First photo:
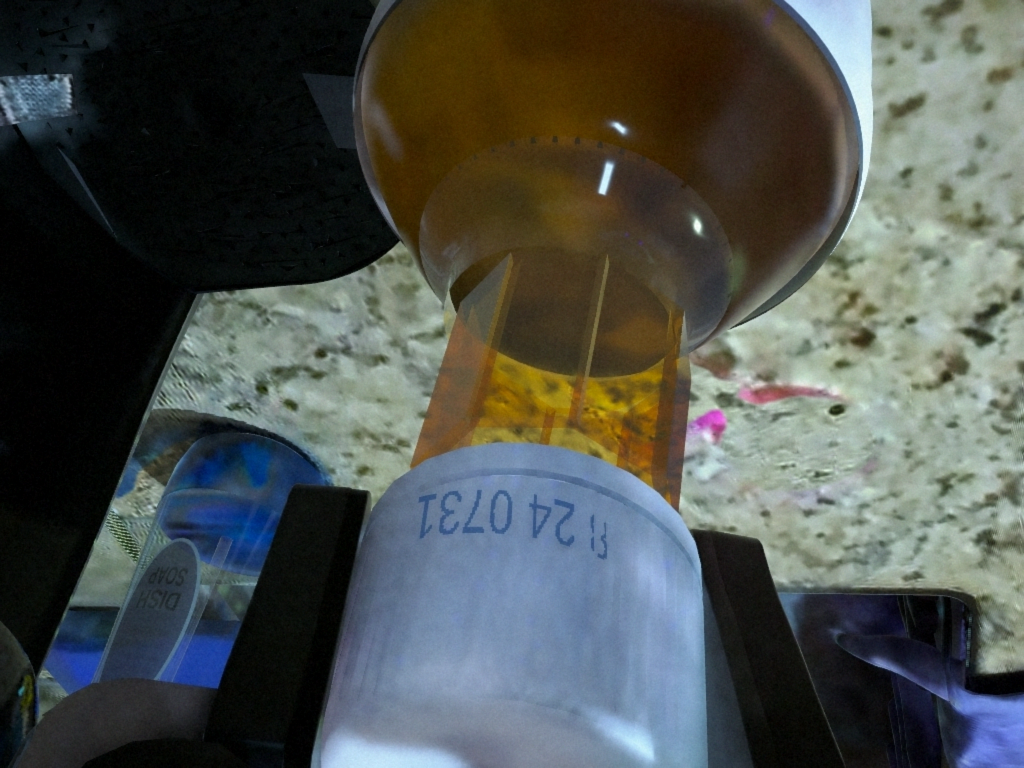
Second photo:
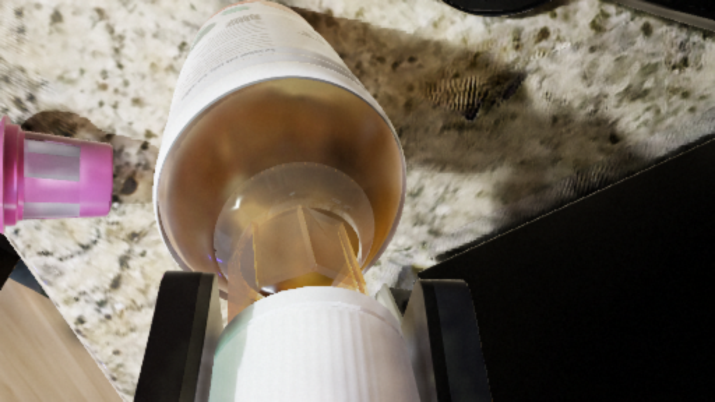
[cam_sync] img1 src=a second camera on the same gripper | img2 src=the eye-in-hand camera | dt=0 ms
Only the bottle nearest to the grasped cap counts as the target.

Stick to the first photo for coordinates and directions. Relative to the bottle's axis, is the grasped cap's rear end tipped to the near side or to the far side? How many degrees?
9° to the near side
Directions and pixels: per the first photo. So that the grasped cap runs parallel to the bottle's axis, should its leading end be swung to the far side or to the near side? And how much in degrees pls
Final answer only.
9° to the near side
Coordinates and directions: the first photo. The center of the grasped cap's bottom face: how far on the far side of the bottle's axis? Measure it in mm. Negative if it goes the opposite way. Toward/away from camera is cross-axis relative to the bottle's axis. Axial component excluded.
0.1
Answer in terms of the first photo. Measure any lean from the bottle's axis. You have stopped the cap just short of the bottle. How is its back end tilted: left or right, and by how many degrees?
Right, 3°
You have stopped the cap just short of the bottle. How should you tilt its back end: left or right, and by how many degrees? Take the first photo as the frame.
Left, 3°
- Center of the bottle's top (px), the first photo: [543, 503]
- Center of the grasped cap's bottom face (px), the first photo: [529, 569]
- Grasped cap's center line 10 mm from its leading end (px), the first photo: [518, 660]
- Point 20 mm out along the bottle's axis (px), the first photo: [502, 695]
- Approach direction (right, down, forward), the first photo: [0.18, -0.72, 0.67]
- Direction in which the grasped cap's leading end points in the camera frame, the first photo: [0.11, -0.62, 0.78]
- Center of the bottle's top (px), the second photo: [305, 328]
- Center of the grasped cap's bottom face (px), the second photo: [311, 357]
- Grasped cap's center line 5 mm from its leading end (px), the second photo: [313, 383]
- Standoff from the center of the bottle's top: 7.4 mm
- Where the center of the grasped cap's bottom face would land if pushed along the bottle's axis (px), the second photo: [305, 328]
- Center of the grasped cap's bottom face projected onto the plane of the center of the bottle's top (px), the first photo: [543, 504]
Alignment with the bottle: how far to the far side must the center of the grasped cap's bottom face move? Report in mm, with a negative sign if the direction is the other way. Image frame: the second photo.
0.1
